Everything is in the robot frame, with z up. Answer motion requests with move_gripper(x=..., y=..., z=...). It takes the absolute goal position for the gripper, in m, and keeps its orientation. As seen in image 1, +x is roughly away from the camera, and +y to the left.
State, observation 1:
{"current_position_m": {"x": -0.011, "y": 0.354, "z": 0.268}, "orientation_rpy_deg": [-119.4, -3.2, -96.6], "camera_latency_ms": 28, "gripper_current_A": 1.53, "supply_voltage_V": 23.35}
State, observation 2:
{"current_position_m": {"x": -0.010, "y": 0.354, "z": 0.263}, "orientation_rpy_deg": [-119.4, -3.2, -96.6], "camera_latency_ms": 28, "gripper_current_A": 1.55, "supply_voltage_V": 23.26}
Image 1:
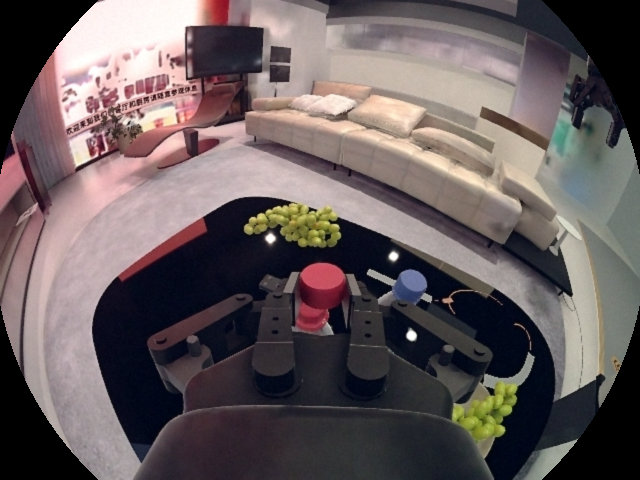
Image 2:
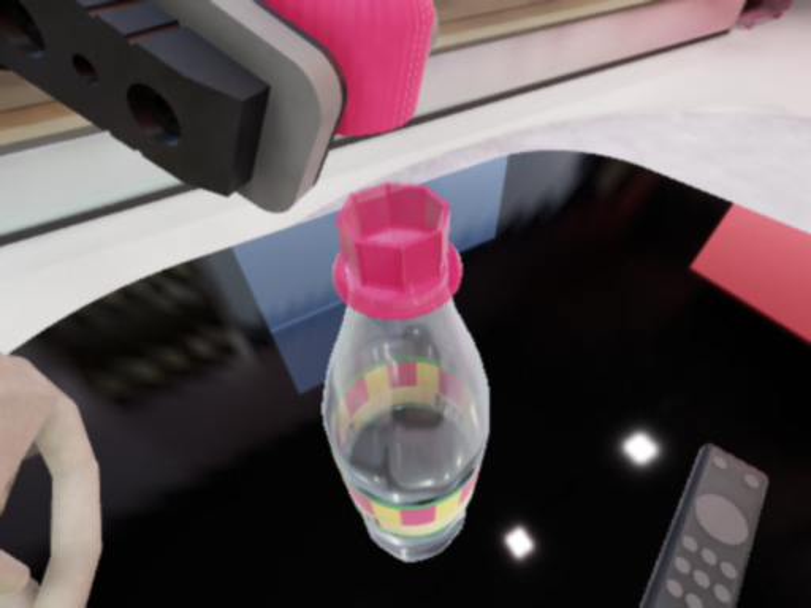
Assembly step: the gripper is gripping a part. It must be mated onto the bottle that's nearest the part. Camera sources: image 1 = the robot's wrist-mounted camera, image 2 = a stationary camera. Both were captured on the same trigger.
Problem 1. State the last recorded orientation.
[-119.4, -3.2, -96.6]
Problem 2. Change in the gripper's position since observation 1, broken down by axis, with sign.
{"x": 0.001, "y": 0.000, "z": -0.005}
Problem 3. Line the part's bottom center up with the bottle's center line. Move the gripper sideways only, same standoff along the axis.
move_gripper(x=-0.002, y=0.360, z=0.263)
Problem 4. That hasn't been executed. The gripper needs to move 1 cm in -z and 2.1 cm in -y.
move_gripper(x=-0.010, y=0.333, z=0.253)
